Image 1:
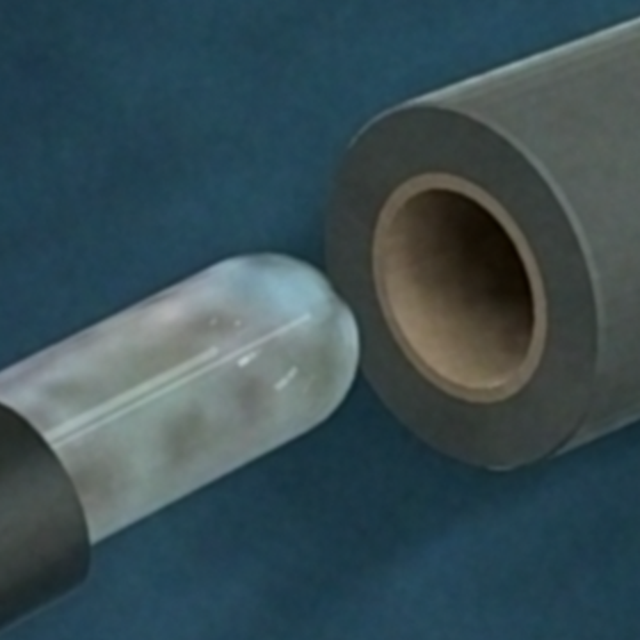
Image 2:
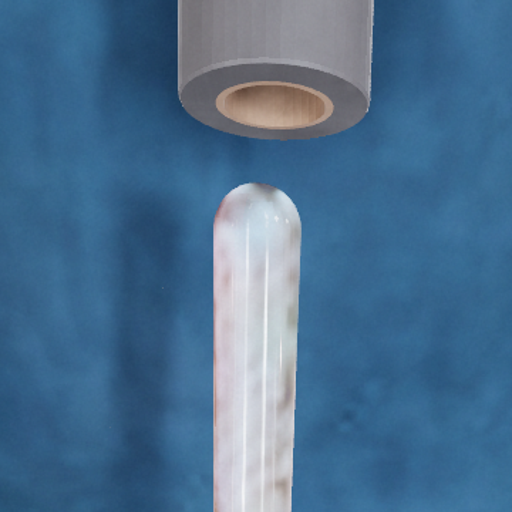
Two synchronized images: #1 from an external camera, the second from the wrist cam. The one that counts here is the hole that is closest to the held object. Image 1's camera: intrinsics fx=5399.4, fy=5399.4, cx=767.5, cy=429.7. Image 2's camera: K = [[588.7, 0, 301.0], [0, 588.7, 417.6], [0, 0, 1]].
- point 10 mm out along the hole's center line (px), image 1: (374, 322)
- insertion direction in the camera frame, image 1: [0.65, -0.29, 0.70]
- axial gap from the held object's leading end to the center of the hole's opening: 12.3 mm
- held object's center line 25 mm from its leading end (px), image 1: (97, 431)
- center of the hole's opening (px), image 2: (274, 107)
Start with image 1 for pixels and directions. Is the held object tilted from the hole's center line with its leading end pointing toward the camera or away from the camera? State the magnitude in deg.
toward, 7°
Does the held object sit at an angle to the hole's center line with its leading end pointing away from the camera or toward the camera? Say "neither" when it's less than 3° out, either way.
toward
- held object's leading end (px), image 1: (333, 311)
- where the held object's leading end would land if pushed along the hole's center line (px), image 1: (438, 269)
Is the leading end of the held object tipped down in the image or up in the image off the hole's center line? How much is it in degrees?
up, 5°
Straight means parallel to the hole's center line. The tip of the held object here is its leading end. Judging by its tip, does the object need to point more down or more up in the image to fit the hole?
down
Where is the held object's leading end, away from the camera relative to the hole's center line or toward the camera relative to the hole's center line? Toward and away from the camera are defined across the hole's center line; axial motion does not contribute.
away
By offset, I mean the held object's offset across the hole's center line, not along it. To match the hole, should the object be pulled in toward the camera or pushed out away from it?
Pulled in
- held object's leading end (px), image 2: (258, 182)
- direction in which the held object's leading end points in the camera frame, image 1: [0.69, -0.39, 0.60]
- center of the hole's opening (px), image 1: (458, 288)
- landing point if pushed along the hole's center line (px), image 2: (259, 107)
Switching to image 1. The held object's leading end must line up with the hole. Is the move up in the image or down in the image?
down
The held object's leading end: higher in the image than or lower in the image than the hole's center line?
higher
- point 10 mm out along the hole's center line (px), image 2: (273, 169)
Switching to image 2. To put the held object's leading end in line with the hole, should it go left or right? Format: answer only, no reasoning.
right
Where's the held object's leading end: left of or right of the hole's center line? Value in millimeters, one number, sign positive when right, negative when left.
-2.5
